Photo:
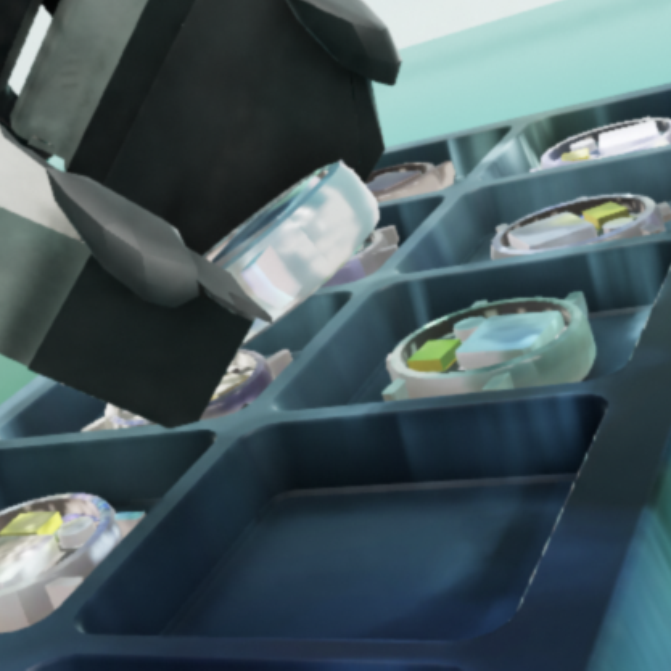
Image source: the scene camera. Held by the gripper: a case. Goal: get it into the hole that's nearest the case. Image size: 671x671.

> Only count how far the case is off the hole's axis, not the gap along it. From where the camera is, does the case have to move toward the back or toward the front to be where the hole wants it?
front
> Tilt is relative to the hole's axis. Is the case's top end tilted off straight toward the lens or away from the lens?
Away from the lens, 7 degrees.
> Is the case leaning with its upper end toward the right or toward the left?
Its upper end is leaning toward the left.
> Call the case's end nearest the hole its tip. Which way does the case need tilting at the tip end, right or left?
Left
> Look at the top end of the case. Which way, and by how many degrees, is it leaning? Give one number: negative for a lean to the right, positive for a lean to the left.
+20°
